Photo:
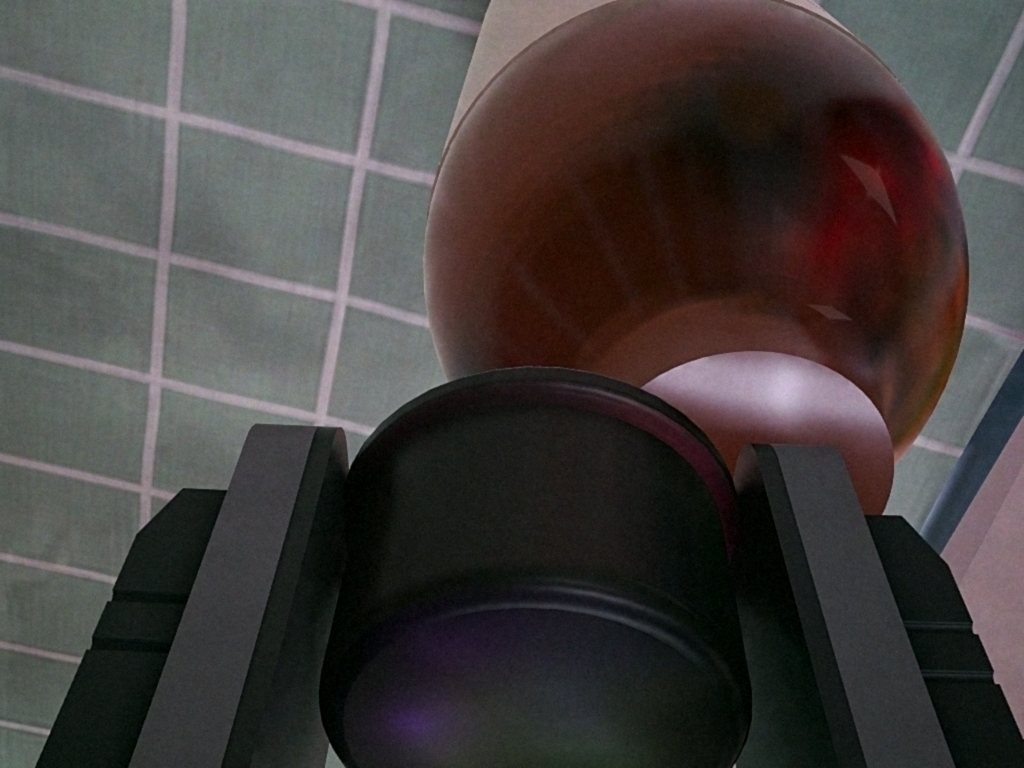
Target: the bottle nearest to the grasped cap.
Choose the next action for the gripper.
Tilt the grasped cap's back end 6 degrees toward the camera, pivoting on its leading end. Move the grasped cap 17.4 mm right. Then guide it straight on.

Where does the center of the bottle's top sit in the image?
(738, 484)

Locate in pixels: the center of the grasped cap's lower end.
(538, 524)

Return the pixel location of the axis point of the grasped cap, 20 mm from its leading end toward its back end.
(533, 725)

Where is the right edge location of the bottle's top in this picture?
(896, 469)

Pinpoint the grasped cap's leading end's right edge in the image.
(738, 507)

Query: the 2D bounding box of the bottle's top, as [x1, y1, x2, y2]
[585, 351, 893, 600]

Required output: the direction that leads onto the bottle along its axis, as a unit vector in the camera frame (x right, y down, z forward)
[0.04, -0.50, 0.86]

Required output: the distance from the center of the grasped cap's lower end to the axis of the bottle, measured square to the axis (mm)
17.4 mm
